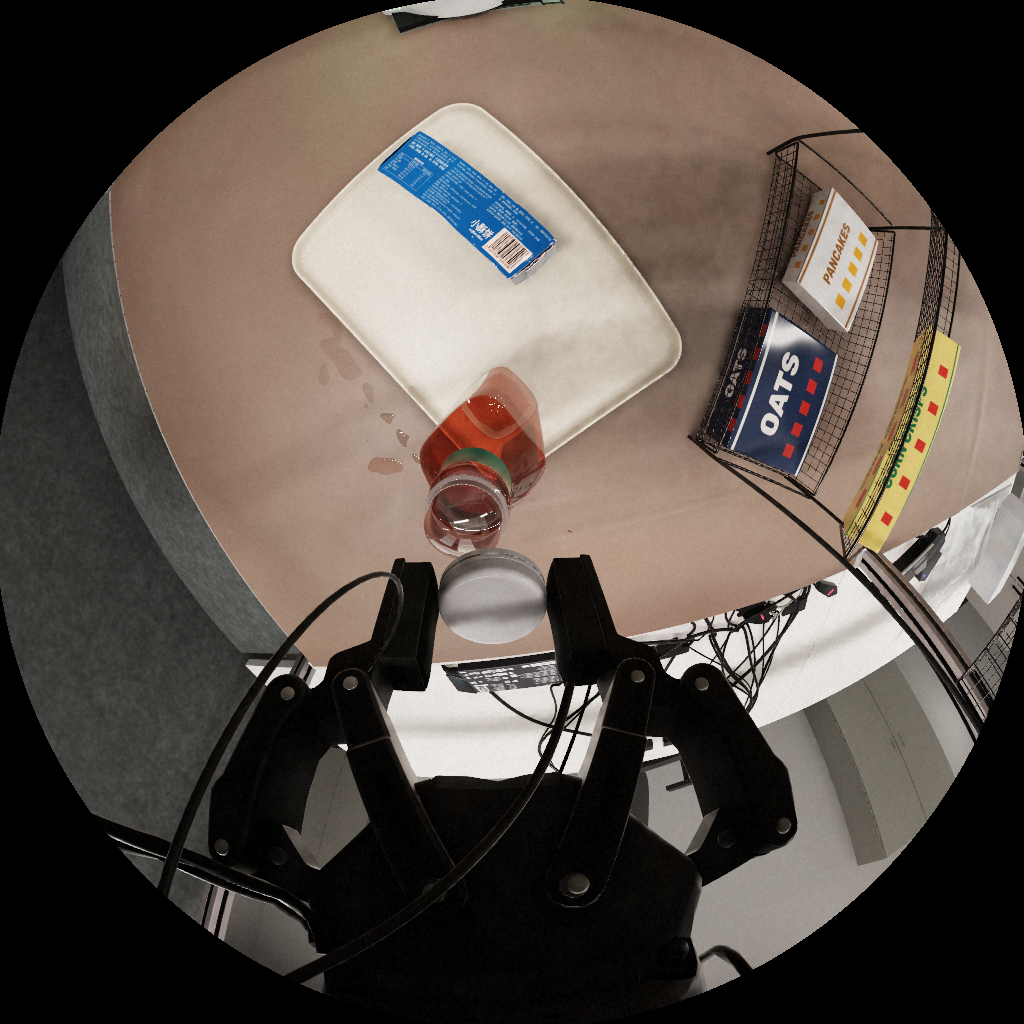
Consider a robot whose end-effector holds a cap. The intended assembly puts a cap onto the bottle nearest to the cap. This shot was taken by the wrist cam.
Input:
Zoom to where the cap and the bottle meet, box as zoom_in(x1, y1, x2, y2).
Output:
zoom_in(390, 420, 640, 670)
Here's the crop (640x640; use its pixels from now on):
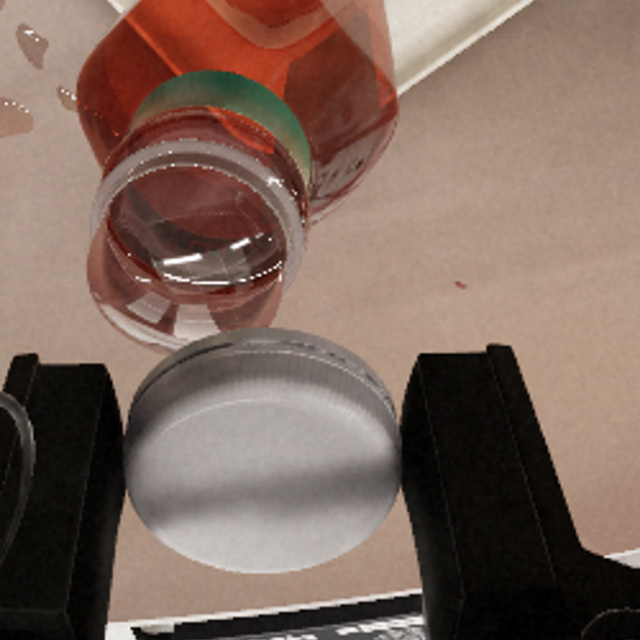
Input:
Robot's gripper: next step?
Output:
Swing the cap's tail end 5° left, pivoting on its leading end. Move the cap 17.2 mm left. Then push it straight on.
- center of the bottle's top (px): (182, 282)
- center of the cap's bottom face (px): (262, 435)
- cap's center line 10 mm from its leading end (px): (263, 483)
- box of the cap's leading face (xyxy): [127, 326, 396, 525]
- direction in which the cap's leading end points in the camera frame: [-0.06, -0.50, 0.86]
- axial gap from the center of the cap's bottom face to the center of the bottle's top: 33.5 mm
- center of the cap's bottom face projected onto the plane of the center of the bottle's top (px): (277, 305)
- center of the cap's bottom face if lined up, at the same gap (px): (148, 409)
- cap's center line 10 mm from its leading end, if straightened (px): (256, 484)
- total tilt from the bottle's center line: 5°
